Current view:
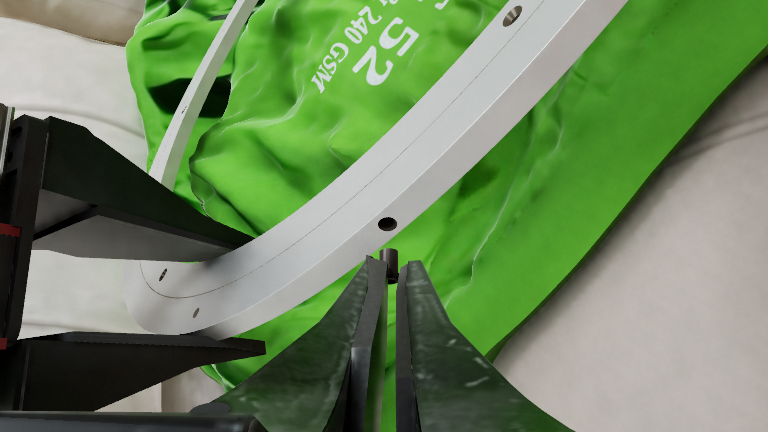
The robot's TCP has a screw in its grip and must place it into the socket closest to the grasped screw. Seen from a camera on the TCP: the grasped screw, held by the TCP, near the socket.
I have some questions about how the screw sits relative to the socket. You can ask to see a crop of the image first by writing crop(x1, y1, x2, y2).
crop(340, 190, 460, 310)
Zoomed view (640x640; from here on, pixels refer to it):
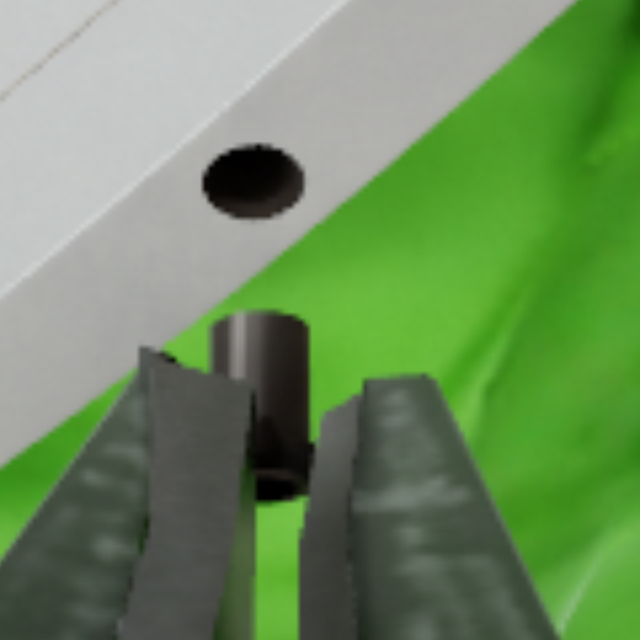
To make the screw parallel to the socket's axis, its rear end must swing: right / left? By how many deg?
1.0° right
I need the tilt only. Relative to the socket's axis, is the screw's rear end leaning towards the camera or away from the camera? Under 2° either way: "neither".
Away
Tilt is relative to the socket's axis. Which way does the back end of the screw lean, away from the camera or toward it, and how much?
Away from the camera, 22.3 degrees.
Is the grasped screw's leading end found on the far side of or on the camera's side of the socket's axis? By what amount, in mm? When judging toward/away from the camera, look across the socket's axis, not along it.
0.6 mm to the far side
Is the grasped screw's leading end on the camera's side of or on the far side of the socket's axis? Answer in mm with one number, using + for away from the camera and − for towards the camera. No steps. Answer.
0.6
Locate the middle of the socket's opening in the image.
[254, 182]
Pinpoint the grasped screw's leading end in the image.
[259, 330]
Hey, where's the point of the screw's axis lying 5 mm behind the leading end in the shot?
[261, 441]
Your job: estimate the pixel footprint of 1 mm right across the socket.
23.0
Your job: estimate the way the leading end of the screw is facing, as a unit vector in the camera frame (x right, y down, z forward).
[-0.01, -0.90, 0.44]
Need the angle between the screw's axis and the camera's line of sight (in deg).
67.0
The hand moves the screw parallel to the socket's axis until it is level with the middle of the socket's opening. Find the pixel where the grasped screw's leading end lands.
[253, 193]
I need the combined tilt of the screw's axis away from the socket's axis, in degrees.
22.3
